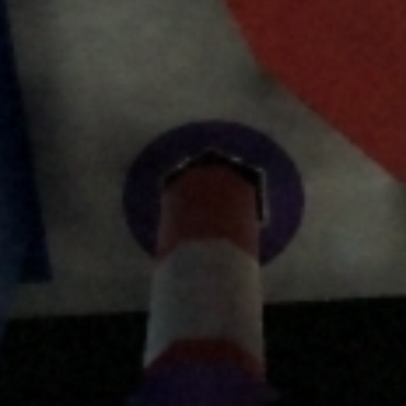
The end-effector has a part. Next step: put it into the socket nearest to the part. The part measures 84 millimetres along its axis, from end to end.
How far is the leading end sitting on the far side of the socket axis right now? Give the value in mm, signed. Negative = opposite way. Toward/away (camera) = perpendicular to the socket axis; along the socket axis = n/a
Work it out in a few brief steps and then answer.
Leading end at (211, 182), socket at (214, 203)
Gap along the axis ≈ 2.9 mm
Pushed straight in, it lands at (211, 175)
Its miss has a component of 28.0 px nearer to the camera
Scale that way ≈ 4.87 px/mm
Offset = 28.0 / 4.87 = 5.7 mm
So: -5.7
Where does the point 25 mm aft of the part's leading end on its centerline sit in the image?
(209, 258)
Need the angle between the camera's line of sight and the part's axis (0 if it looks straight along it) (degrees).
28°
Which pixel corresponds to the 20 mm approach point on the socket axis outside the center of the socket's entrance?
(213, 261)
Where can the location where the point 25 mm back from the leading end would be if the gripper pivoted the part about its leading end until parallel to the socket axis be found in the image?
(210, 258)
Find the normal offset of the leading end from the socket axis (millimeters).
5.8 mm
